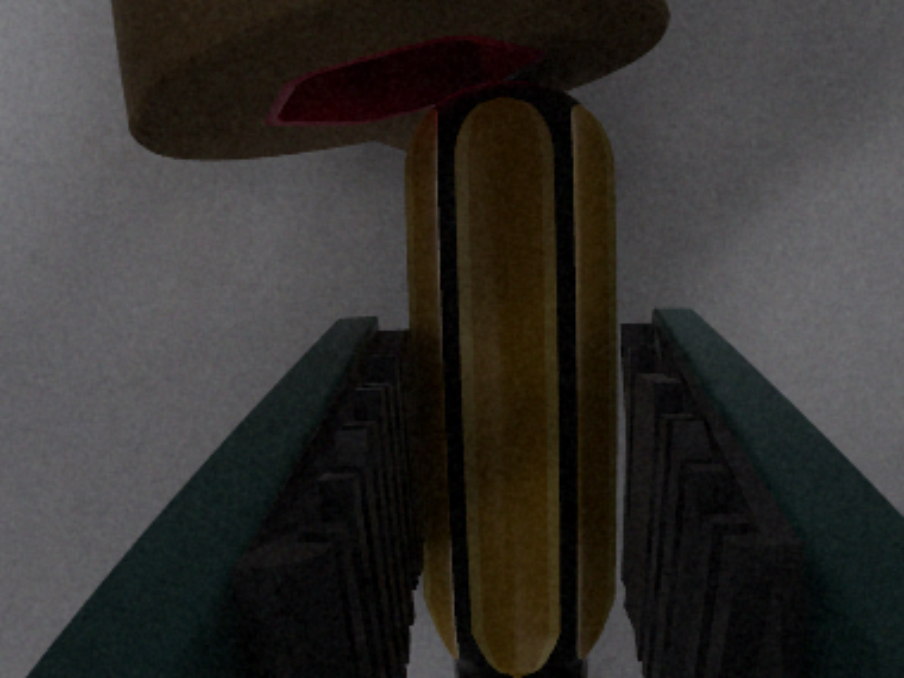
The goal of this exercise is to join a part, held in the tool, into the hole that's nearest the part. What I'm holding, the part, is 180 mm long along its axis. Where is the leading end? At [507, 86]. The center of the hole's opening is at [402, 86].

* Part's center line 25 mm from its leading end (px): [513, 332]
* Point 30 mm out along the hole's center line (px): [469, 399]
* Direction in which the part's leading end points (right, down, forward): [-0.02, -0.97, -0.22]
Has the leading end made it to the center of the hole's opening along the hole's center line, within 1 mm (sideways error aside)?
Yes
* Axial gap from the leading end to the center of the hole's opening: 0.6 mm
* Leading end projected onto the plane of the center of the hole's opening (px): [506, 80]
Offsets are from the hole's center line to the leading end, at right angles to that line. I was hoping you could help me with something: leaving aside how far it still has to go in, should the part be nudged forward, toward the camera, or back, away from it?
forward
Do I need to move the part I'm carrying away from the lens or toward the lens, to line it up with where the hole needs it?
I need to move it toward the lens.
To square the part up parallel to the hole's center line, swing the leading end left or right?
Left
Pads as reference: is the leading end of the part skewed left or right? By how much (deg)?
0°
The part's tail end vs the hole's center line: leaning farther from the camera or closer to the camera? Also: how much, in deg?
1° closer
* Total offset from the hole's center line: 11.7 mm
